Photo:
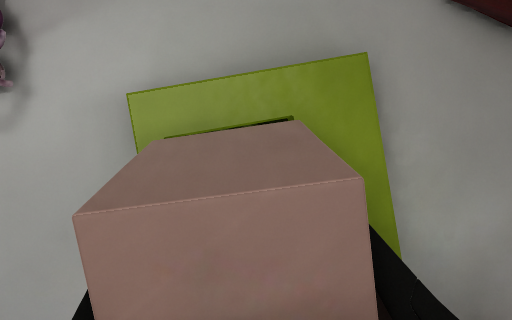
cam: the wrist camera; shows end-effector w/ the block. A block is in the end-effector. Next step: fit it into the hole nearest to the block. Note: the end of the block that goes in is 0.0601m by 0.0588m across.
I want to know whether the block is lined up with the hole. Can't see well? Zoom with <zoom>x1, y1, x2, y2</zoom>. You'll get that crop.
<zoom>120, 10, 430, 320</zoom>
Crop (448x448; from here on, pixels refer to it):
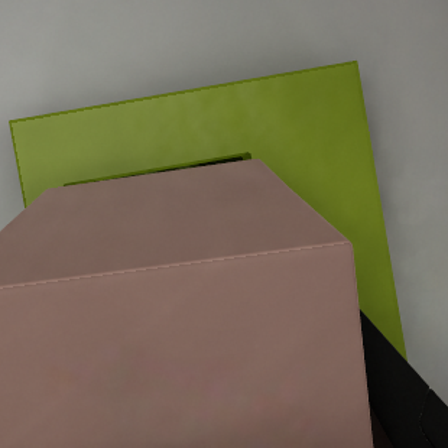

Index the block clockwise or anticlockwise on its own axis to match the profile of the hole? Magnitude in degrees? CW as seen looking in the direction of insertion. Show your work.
Across its leading end, its midline runs from (63,289) to (273,259)
Matched to the hole, that would run from (64,293) to (273,256)
So it's rolled about 2° clockwise
Answer: 2 degrees anticlockwise

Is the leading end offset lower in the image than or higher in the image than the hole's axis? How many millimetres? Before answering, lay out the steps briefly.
Leading end at (168,274), hole at (173,259)
Gap along the axis ≈ 30.8 mm
Pushed straight in, it lands at (169,264)
Its miss has a component of 4.6 px toward the bottom of the picture
Scale that way ≈ 3.08 px/mm
Offset = 4.6 / 3.08 = 1.5 mm
Answer: 1.5 mm lower

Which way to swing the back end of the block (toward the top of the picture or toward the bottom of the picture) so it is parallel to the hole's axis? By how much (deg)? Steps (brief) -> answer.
Leading end at (168,274)
50 mm back along its center line: (170,334)
If it were straight, that would be at (166,300)
The difference has a component of 35.1 px toward the bottom of the picture
At about 4.61 px/mm, that's 35.1 / 4.61 = 7.6 mm
Its back end leans asin(7.6 / 50) = 9° that way, so its leading end points toward the top of the picture
Answer: 9 degrees up

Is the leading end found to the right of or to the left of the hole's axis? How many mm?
1.2 mm left
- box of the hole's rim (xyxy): [62, 151, 282, 367]
